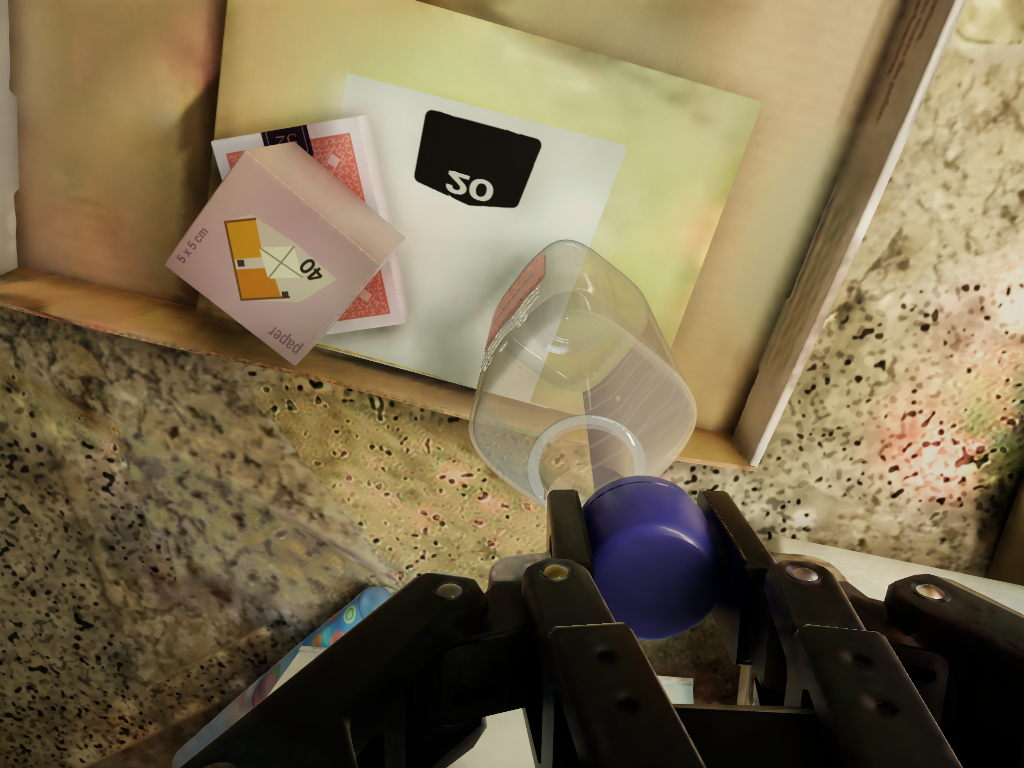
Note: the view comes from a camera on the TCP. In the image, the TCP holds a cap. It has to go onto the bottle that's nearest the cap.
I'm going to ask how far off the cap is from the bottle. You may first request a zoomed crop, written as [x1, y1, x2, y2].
[470, 350, 760, 640]
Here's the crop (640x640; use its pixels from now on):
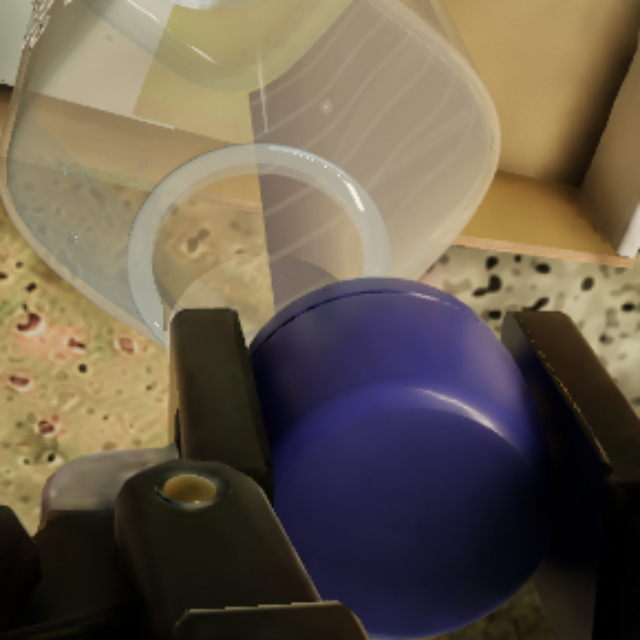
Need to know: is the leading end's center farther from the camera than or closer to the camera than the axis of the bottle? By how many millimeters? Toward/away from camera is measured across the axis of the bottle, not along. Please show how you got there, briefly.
Leading end at (370, 395), bottle at (266, 343)
Gap along the axis ≈ 15.0 mm
Pushed straight on, it lands at (354, 320)
Its miss has a component of 10.1 px closer to the camera
Scale that way ≈ 7.55 px/mm
Offset = 10.1 / 7.55 = 1.3 mm
=> 1.3 mm closer
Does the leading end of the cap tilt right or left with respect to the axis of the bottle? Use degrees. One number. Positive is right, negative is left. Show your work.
Leading end at (370, 395)
20 mm back along its center line: (401, 512)
If it were straight, that would be at (396, 516)
The difference has a component of 6.3 px right
At about 10.86 px/mm, that's 6.3 / 10.86 = 0.6 mm
Its rear end leans asin(0.6 / 20) = 2° that way, so its leading end points left
=> -2
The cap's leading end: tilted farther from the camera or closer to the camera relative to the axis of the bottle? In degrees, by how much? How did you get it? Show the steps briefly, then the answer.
If it were straight, the cap would be seen about 34° from end-on
It's seen about 33° from end-on
Its rear end leans 34 - 33 = 1° closer to the camera, so its leading end points farther from the camera
=> 1 degree farther
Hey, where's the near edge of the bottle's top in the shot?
(250, 255)
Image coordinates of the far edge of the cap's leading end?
(387, 510)
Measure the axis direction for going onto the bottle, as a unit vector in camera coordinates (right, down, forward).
[0.04, -0.38, 0.93]
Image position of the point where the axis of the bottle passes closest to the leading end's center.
(274, 419)
